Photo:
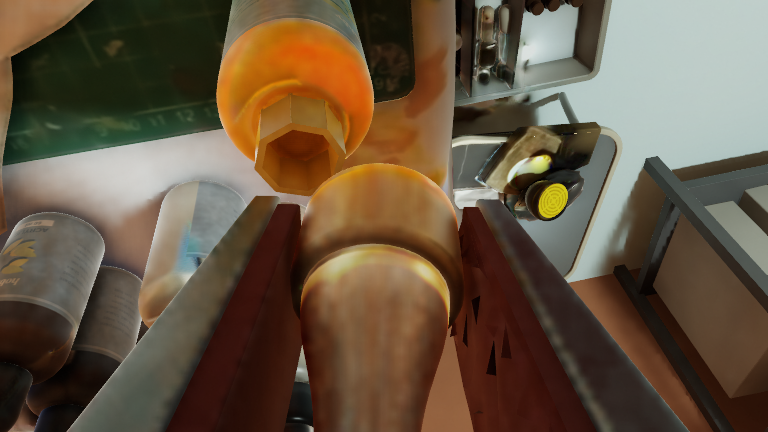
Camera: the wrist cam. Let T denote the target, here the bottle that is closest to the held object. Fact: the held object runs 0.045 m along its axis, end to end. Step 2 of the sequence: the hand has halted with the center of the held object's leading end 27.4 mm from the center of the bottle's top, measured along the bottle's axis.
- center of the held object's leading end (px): x=380, y=228
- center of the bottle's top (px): x=300, y=161
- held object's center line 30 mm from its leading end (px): x=369, y=407
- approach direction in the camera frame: [-0.15, -0.67, 0.72]
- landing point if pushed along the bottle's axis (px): x=359, y=128
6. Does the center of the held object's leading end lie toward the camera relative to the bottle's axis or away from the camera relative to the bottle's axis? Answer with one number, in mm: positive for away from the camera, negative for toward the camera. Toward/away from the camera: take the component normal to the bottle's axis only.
-6.2
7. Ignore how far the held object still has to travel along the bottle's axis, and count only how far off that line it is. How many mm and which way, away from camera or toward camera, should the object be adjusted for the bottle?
6.2 mm away from the camera.
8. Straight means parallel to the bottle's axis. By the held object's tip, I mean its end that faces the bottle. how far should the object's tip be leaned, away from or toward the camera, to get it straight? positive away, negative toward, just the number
-8°
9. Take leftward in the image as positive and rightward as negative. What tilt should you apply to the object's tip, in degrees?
10°
